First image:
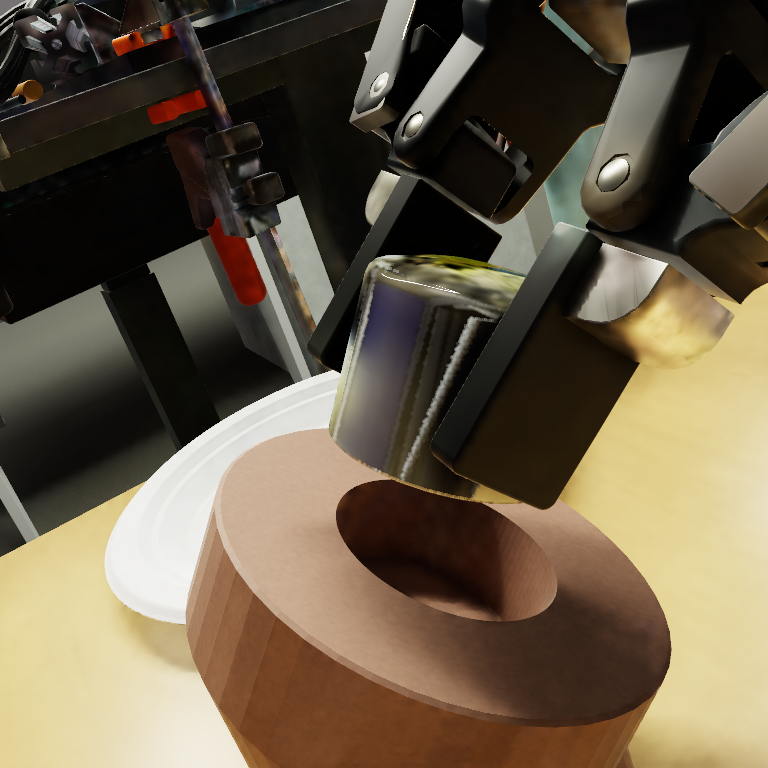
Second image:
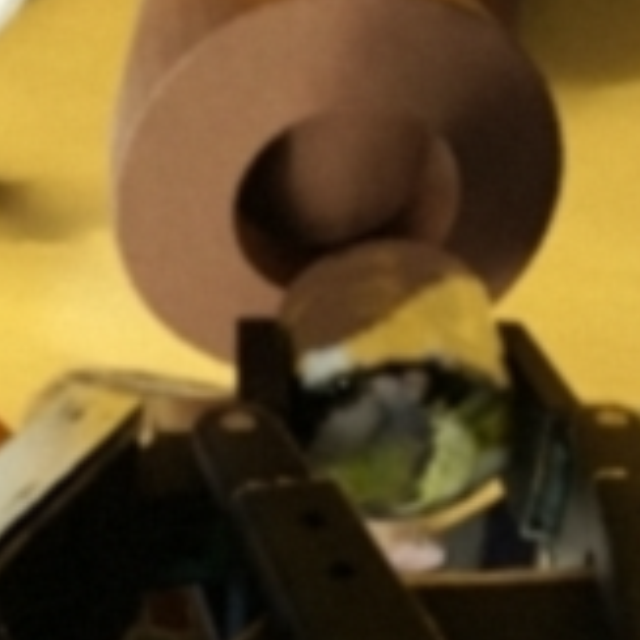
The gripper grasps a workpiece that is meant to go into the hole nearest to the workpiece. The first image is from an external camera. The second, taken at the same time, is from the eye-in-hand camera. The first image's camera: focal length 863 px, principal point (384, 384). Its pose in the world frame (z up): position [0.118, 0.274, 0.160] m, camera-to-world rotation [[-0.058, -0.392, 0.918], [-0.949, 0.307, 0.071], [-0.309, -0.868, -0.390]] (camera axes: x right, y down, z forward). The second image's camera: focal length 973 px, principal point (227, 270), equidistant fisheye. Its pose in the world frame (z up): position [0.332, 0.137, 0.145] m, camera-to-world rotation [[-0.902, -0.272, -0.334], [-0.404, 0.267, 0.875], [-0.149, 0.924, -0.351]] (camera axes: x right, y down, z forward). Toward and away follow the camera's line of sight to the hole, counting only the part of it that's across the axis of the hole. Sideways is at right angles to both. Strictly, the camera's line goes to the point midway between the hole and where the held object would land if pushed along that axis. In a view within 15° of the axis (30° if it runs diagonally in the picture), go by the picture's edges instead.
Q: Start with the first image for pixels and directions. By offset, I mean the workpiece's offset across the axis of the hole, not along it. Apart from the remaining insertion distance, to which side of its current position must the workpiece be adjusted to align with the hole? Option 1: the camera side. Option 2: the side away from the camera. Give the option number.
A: 2
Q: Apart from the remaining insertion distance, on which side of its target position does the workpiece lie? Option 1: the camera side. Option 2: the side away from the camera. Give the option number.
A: 1
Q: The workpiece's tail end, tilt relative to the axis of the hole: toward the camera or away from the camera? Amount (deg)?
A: Away, 5.7 degrees
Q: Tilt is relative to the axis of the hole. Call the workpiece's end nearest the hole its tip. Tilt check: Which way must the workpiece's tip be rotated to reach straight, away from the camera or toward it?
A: The tip must be rotated 5.7° away from the camera.
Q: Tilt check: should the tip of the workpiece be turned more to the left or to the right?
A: left
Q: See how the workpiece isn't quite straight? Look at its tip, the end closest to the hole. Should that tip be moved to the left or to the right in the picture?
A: Left
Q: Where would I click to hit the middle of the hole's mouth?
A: (447, 542)
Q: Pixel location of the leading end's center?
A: (439, 454)
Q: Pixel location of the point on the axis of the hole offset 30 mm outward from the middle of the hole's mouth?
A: (502, 403)
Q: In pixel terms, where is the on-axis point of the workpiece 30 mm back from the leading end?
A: (485, 283)
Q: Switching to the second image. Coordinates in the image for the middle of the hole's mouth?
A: (348, 208)
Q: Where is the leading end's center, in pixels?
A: (382, 327)
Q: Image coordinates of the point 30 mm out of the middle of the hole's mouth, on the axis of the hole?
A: (386, 309)
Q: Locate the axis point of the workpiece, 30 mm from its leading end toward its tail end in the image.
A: (400, 452)
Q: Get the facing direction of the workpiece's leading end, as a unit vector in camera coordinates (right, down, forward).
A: [0.03, -0.61, 0.80]
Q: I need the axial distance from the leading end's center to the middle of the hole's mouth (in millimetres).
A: 20.8 mm
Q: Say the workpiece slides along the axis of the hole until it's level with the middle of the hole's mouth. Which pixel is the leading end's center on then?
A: (357, 258)
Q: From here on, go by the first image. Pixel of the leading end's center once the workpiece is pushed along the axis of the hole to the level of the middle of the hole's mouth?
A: (401, 554)
